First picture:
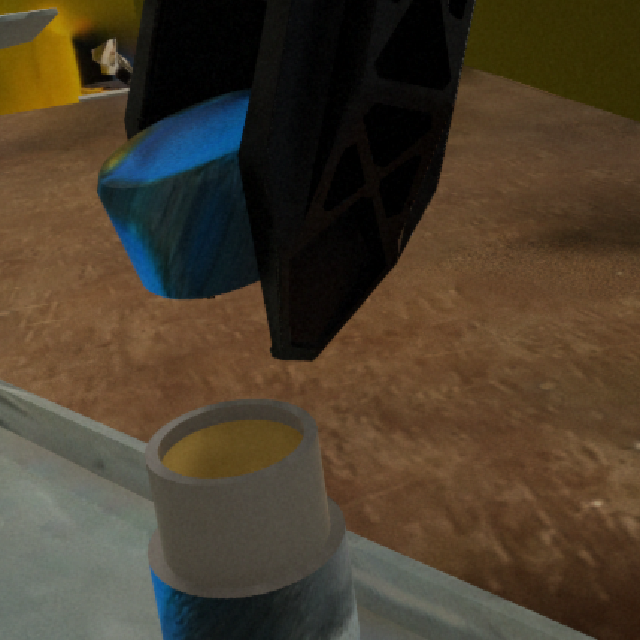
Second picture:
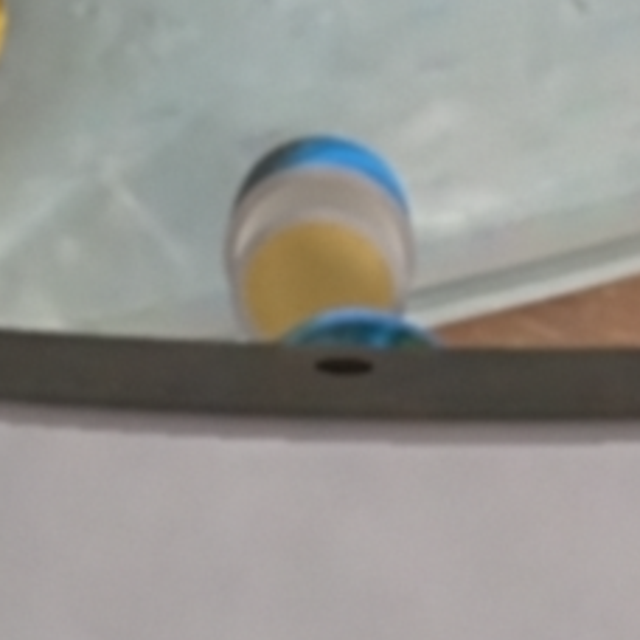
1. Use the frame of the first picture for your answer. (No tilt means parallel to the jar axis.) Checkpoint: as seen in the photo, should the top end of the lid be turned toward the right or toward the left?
right

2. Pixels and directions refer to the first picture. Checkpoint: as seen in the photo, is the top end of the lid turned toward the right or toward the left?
left

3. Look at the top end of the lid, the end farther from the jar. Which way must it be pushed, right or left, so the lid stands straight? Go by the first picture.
Right

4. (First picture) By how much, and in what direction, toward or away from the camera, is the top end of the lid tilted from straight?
8° toward the camera

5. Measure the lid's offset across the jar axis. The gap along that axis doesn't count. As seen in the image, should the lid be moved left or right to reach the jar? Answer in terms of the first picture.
Left

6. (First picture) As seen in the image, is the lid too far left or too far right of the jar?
Too far right

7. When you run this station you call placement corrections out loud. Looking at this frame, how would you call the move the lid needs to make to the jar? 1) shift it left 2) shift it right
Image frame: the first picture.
1

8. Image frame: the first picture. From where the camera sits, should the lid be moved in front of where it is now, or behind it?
in front
